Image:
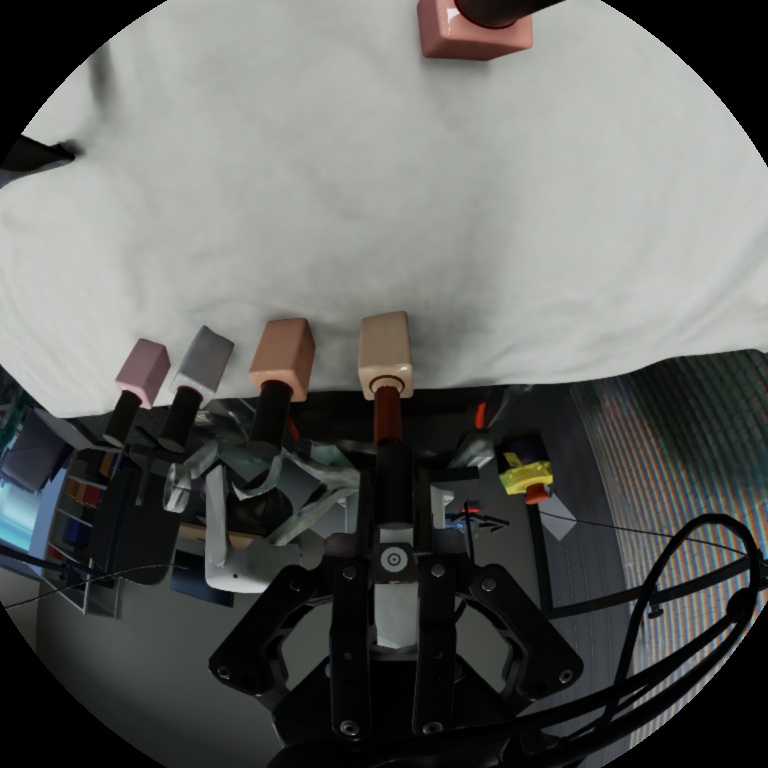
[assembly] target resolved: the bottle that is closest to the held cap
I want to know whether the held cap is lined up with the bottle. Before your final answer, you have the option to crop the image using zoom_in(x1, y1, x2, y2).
zoom_in(310, 420, 440, 550)
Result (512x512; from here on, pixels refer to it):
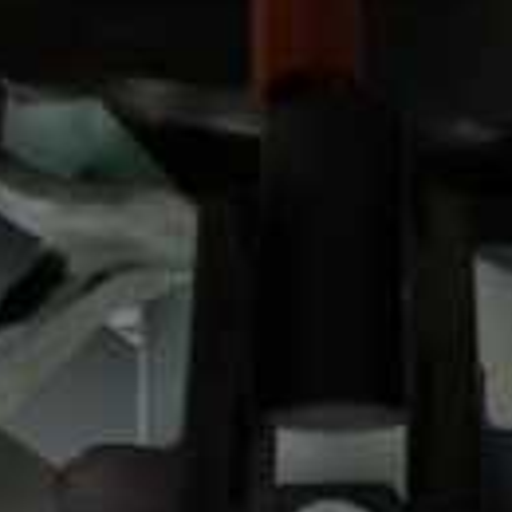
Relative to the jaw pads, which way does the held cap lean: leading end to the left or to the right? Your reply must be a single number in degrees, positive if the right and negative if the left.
0
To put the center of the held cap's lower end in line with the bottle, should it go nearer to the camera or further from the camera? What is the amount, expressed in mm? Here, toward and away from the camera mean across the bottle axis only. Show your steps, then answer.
Leading end at (335, 123), bottle at (307, 92)
Gap along the axis ≈ 2.5 mm
Pushed straight on, it lands at (335, 104)
Its miss has a component of 12.3 px further from the camera
Scale that way ≈ 3.87 px/mm
Offset = 12.3 / 3.87 = 3.2 mm
=> 3.2 mm nearer
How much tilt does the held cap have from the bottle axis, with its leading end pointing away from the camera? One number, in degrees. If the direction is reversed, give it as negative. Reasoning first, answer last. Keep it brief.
If it were straight, the held cap would be seen about 65° from end-on
It's seen about 65° from end-on
Its tail end leans 65 - 65 = 0°
=> 0
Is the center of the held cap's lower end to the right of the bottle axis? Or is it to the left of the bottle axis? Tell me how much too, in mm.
3.1 mm right
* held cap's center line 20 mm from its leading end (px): (337, 289)
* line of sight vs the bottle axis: 63°
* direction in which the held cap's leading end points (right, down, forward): [0.01, -0.79, 0.61]
